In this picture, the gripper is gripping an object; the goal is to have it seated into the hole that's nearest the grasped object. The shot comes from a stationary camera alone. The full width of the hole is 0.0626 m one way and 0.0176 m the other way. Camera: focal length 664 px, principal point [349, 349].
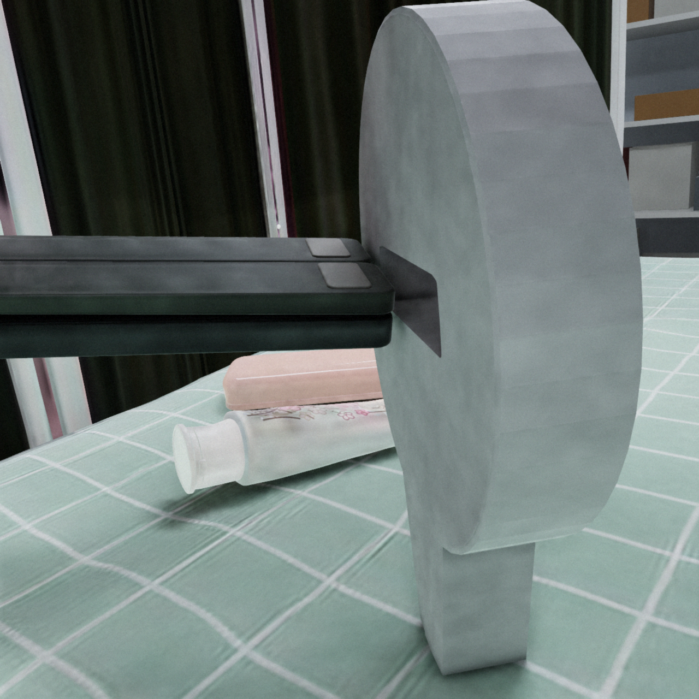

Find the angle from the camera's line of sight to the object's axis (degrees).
78

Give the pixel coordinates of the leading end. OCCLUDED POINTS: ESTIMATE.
[373, 286]

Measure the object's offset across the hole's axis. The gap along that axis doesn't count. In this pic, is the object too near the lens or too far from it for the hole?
Too far

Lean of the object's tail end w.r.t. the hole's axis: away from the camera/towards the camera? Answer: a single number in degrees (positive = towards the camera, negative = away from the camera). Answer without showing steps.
+3

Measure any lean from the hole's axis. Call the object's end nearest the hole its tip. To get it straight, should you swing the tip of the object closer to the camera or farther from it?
closer

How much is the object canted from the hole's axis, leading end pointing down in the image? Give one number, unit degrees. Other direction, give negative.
+6

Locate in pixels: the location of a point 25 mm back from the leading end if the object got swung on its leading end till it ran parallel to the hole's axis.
[290, 296]

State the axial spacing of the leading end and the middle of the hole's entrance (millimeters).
2.6

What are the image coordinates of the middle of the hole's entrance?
[405, 292]

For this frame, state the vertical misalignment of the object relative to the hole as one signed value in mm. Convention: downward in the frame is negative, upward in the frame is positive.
+2.7 mm

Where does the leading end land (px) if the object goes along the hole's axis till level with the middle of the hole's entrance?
[382, 285]

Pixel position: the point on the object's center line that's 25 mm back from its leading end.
[289, 286]

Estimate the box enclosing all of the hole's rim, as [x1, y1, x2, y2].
[378, 243, 441, 359]

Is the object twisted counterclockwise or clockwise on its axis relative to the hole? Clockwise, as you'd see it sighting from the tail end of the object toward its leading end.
Clockwise

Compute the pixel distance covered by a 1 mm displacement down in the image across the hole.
4.0
